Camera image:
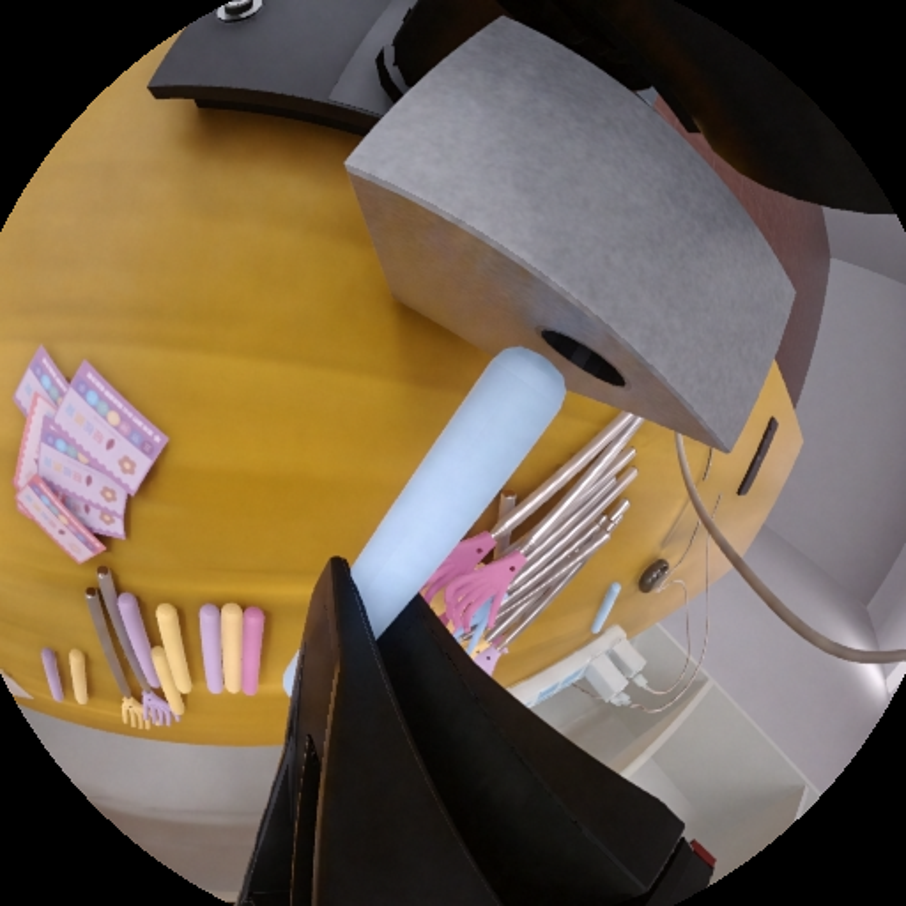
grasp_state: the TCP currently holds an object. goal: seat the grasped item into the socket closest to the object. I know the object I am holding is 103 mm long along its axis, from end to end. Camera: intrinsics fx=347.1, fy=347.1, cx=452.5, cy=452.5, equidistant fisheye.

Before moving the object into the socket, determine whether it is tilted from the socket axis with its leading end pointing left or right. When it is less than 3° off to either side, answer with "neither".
Right
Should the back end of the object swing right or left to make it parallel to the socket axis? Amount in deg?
Right, 4°
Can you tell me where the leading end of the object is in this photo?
[544, 358]
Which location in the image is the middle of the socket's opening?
[583, 358]
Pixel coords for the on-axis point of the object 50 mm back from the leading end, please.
[385, 578]
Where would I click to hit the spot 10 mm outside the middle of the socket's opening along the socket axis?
[551, 410]
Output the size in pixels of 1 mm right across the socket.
6.1
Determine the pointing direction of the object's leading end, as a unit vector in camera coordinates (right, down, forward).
[0.56, -0.79, -0.24]
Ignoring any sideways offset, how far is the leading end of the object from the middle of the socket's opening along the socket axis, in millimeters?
3.6 mm
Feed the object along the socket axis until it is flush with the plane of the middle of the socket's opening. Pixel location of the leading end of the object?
[555, 339]
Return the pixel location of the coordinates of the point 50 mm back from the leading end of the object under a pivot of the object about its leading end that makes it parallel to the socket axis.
[395, 590]
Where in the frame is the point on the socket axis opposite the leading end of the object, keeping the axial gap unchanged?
[572, 377]
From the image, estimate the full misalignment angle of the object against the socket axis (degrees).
4°
